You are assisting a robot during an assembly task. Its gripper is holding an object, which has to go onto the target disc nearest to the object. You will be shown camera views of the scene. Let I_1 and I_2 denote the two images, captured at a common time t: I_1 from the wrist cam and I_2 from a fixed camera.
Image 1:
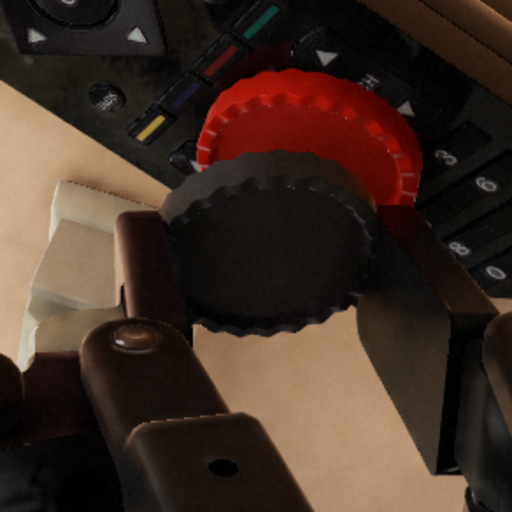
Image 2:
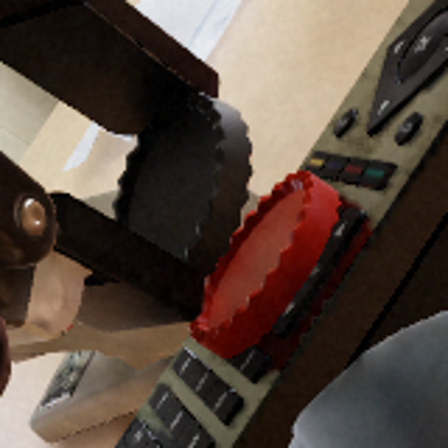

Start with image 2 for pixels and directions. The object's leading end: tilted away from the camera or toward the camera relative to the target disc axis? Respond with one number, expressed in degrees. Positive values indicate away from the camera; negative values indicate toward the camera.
18
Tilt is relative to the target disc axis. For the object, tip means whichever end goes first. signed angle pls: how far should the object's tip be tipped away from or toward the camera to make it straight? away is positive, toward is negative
-18°
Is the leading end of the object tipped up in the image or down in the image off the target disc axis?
Up
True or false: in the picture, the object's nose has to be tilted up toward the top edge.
False
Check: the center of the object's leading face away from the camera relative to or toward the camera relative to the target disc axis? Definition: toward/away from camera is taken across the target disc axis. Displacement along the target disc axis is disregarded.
Away
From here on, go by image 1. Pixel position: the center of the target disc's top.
[302, 176]
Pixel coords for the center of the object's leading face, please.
[261, 232]
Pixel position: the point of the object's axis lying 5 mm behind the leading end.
[266, 256]
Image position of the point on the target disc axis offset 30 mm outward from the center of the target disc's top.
[256, 336]
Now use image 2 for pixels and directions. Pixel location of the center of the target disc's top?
[247, 253]
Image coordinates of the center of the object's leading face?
[195, 200]
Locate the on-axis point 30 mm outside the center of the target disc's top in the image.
[93, 149]
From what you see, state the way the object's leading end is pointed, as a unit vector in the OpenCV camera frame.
[0.82, 0.26, 0.51]
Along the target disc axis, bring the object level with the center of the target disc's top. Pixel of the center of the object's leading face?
[251, 238]
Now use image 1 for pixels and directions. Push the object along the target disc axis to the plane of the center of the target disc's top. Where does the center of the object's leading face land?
[278, 176]
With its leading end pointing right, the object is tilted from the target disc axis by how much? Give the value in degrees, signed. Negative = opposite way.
-20
